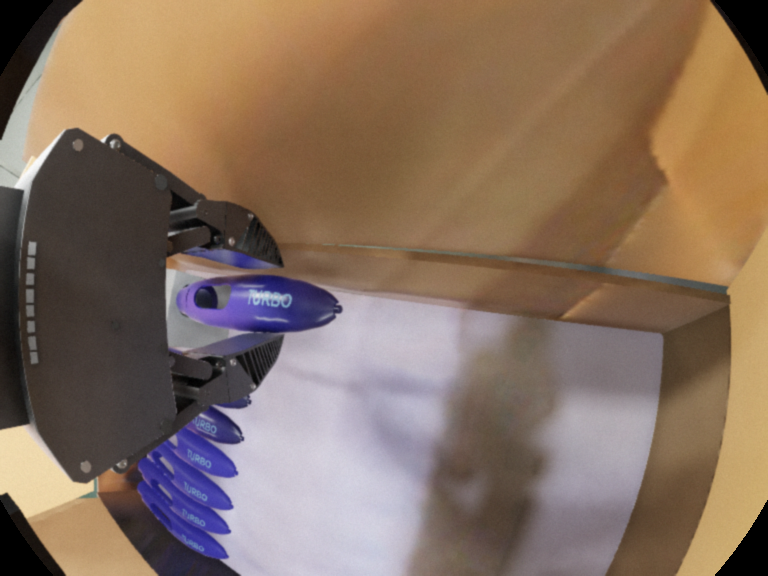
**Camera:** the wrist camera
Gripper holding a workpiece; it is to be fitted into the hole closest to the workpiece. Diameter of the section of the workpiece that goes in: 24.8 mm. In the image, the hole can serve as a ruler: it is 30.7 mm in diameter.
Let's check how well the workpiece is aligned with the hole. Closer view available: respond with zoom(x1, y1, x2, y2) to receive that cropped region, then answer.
zoom(140, 230, 260, 350)
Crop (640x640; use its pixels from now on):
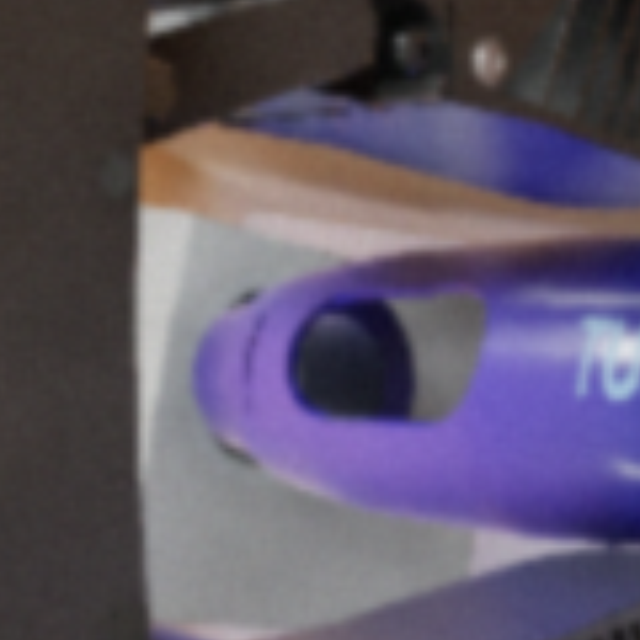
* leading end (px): (252, 377)
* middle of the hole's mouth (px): (272, 377)
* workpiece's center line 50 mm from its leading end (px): (404, 383)
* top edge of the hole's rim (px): (293, 289)
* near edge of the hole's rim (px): (200, 358)
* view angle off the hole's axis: 33 deg
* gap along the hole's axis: 2.2 mm
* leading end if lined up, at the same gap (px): (278, 379)
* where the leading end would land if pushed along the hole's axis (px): (245, 375)
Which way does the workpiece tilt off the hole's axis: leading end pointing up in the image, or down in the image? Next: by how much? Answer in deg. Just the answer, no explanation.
down, 5 deg
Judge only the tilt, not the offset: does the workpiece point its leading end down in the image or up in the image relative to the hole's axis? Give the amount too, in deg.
down, 5 deg
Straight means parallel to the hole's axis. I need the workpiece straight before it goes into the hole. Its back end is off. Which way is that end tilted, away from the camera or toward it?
Toward the camera.
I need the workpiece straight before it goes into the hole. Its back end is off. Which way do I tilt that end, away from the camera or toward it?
Away from the camera.
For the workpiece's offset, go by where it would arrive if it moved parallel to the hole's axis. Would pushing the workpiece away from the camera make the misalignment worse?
No
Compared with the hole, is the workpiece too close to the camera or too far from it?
Too close
